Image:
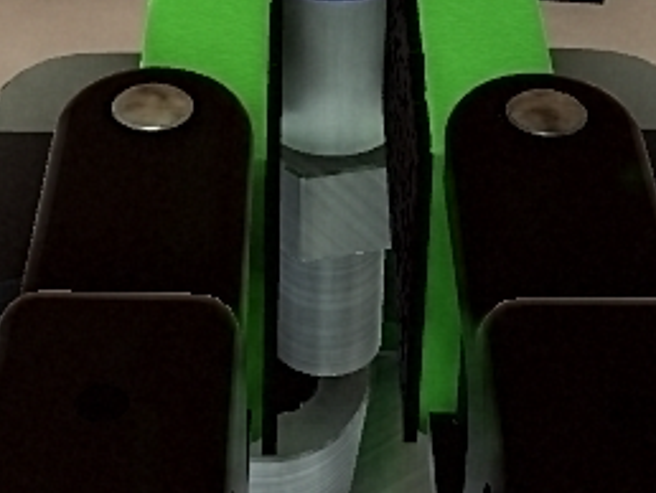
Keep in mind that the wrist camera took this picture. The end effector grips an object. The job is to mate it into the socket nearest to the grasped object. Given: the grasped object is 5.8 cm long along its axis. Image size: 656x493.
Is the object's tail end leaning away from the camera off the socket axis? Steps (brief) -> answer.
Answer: If it were straight, the object would be seen about 34° from end-on
It's seen about 49° from end-on
Its tail end leans 49 - 34 = 15° away from the camera, so its leading end points toward the camera
Answer: yes

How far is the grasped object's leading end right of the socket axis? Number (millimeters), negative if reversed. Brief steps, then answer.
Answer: Leading end at [325, 341], socket at [263, 363]
Gap along the axis ≈ 4.4 mm
Pushed straight in, it lands at [321, 368]
Its miss has a component of 57.5 px right
Scale that way ≈ 10.89 px/mm
Offset = 57.5 / 10.89 = 5.3 mm
Answer: 5.3
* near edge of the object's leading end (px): [319, 379]
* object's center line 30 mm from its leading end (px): [332, 64]
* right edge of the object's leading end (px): [380, 345]
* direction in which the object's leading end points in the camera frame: [-0.02, 0.88, 0.48]
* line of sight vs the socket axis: 33°
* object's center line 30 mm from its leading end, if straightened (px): [358, 129]
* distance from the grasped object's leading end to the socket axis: 5.3 mm
